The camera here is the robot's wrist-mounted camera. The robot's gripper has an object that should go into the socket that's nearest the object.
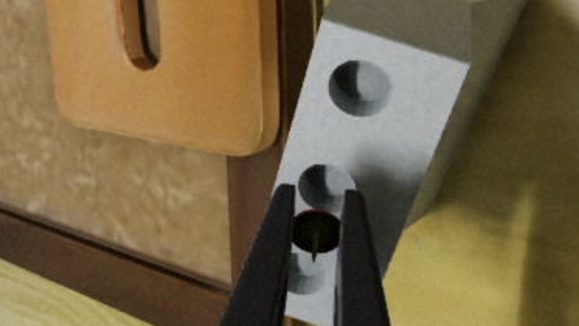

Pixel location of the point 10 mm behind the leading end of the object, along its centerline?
(313, 259)

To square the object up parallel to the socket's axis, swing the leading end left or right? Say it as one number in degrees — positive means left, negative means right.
-6.8

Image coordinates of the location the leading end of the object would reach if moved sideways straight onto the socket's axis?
(317, 223)

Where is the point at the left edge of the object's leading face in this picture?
(291, 219)

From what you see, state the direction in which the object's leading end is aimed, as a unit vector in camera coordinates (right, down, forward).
[0.08, -0.49, 0.87]

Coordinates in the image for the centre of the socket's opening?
(326, 188)

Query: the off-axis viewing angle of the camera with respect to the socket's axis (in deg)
37.0 degrees

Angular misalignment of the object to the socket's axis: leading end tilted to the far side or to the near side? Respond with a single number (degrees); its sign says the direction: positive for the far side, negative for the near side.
-0.5

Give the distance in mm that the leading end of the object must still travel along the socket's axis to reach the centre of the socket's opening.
11.5 mm

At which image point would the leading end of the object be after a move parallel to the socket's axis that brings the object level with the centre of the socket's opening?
(326, 190)

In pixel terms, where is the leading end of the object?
(316, 224)
